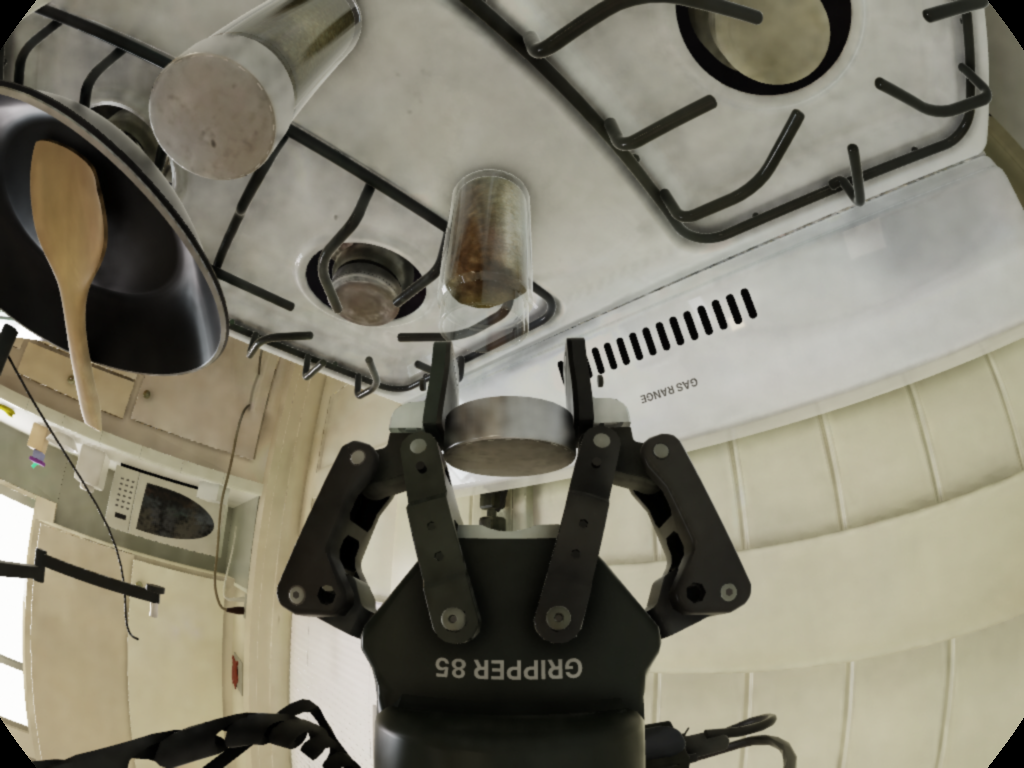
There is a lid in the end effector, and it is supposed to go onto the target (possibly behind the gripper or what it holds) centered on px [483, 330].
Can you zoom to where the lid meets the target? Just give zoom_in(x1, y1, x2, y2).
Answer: zoom_in(370, 180, 670, 480)
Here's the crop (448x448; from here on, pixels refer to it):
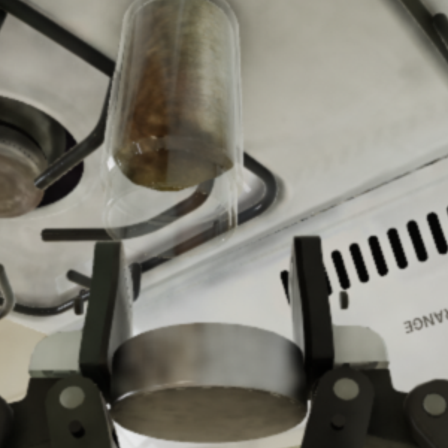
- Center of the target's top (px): (169, 224)
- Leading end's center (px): (208, 362)
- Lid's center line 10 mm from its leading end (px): (208, 403)
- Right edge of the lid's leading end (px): (303, 363)
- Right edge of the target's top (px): (237, 226)
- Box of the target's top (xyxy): [101, 183, 237, 258]
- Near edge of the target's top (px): (168, 182)
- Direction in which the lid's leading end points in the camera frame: [0.00, -0.89, 0.46]
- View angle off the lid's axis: 68°
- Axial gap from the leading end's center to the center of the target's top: 47.2 mm
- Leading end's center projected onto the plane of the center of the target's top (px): (209, 197)
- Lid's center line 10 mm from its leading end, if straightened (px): (208, 403)
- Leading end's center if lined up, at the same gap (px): (162, 380)

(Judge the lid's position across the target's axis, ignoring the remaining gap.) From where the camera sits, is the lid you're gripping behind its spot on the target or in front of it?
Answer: In front

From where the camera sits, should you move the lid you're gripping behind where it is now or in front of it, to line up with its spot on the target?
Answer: Behind
